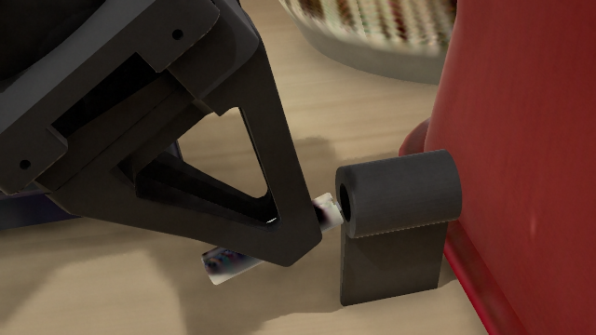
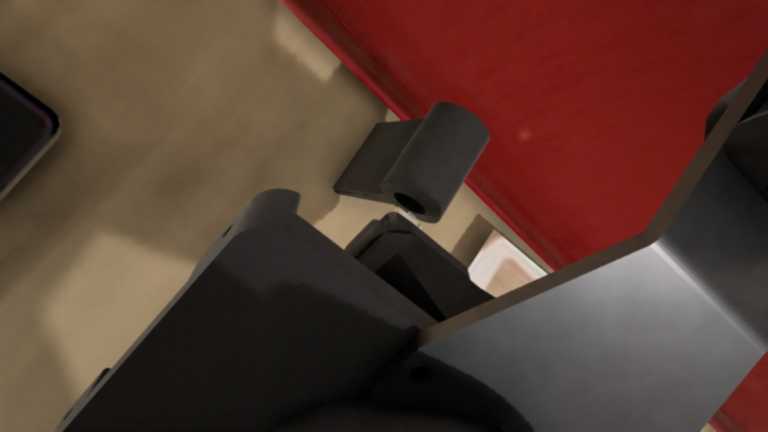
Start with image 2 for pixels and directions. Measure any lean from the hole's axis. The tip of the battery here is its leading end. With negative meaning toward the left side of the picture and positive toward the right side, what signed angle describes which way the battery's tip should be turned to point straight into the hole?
-7°

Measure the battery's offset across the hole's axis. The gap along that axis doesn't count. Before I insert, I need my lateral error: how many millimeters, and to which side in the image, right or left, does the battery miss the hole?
2.6 mm, right

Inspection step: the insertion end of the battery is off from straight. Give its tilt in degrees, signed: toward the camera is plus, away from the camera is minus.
18°

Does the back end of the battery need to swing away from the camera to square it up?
No
